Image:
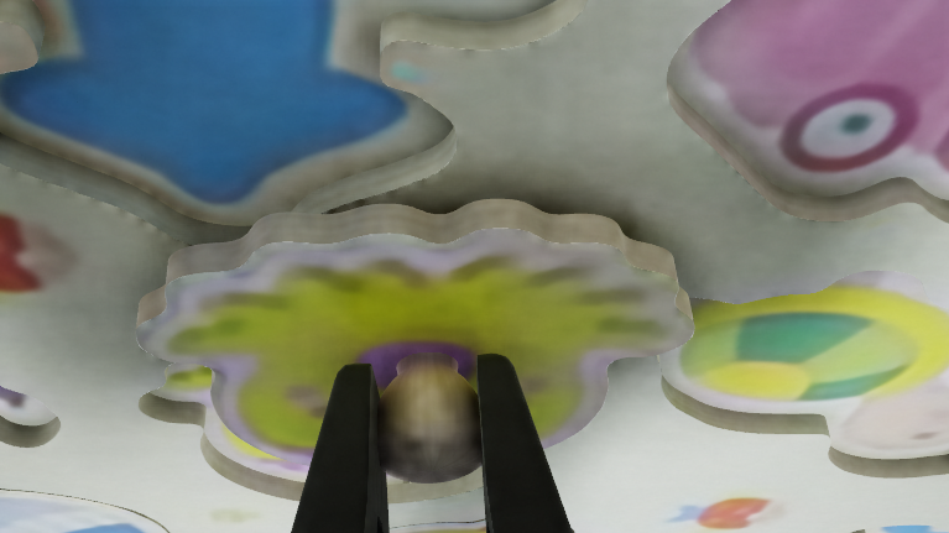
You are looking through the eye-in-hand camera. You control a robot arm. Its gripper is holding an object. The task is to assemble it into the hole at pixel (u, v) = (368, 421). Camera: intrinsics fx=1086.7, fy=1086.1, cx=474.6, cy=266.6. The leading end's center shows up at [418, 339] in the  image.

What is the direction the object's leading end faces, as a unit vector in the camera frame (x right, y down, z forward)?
[-0.06, -0.83, 0.55]

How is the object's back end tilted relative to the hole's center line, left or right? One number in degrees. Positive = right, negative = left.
1.2

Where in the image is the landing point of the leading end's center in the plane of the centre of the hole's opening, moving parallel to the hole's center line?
[417, 299]

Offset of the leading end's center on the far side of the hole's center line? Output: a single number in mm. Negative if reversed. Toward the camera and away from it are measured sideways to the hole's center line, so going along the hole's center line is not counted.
-33

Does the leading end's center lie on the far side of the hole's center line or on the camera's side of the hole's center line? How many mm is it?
33 mm to the camera's side

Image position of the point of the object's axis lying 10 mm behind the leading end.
[421, 419]

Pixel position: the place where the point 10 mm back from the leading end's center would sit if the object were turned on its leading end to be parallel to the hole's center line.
[419, 419]

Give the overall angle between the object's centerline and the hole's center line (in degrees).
1.2
